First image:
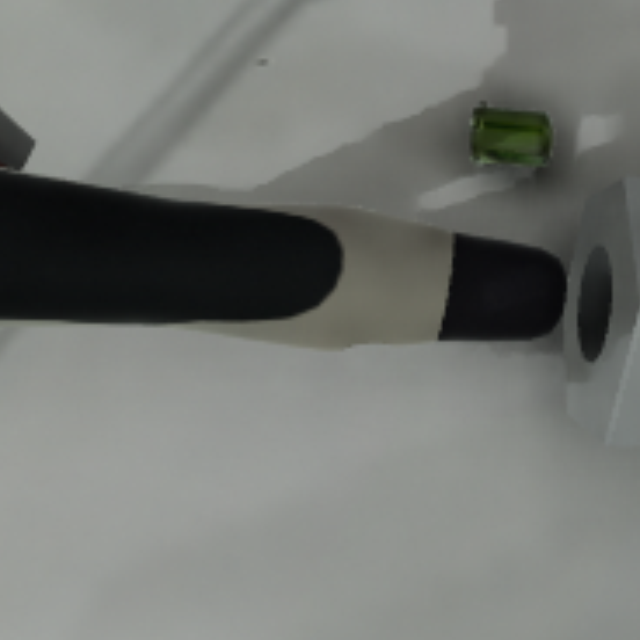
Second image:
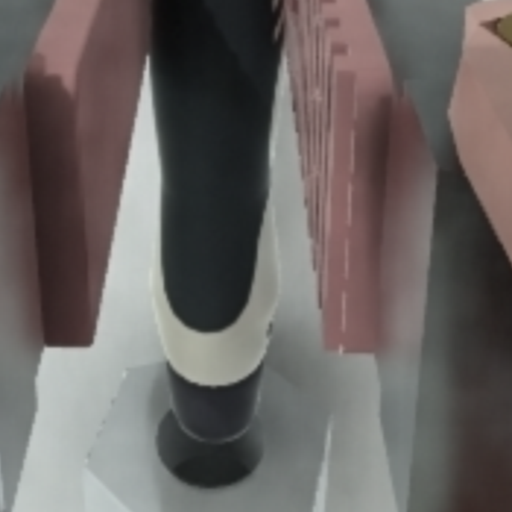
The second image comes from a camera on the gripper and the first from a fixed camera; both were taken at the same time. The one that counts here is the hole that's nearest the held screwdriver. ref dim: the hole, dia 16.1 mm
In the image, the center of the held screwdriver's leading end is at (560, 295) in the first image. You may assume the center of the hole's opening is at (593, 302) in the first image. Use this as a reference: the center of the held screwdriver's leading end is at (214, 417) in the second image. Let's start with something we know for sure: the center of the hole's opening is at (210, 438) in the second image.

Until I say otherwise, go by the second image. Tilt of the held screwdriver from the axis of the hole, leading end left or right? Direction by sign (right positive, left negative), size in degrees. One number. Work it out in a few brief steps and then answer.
Leading end at (214, 417)
50 mm back along its center line: (216, 129)
If it were straight, that would be at (216, 115)
The difference has a component of 0.4 px left
At about 8.52 px/mm, that's 0.4 / 8.52 = 0.0 mm
Its back end leans asin(0.0 / 50) = 0° that way
So: 0
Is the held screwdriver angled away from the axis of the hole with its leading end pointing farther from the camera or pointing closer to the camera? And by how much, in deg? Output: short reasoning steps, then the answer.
Leading end at (214, 417)
50 mm back along its center line: (216, 129)
If it were straight, that would be at (216, 115)
The difference has a component of 12.9 px closer to the camera
At about 4.72 px/mm, that's 12.9 / 4.72 = 2.7 mm
Its back end leans asin(2.7 / 50) = 3° that way, so its leading end points farther from the camera
So: 3 degrees farther
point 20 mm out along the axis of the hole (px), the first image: (440, 292)
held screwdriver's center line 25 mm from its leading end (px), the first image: (355, 277)
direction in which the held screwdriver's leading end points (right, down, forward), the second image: [0.00, 0.87, 0.49]
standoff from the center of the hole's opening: 4.8 mm
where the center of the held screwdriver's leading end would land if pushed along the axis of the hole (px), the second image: (214, 441)
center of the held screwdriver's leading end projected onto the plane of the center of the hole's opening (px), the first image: (594, 297)
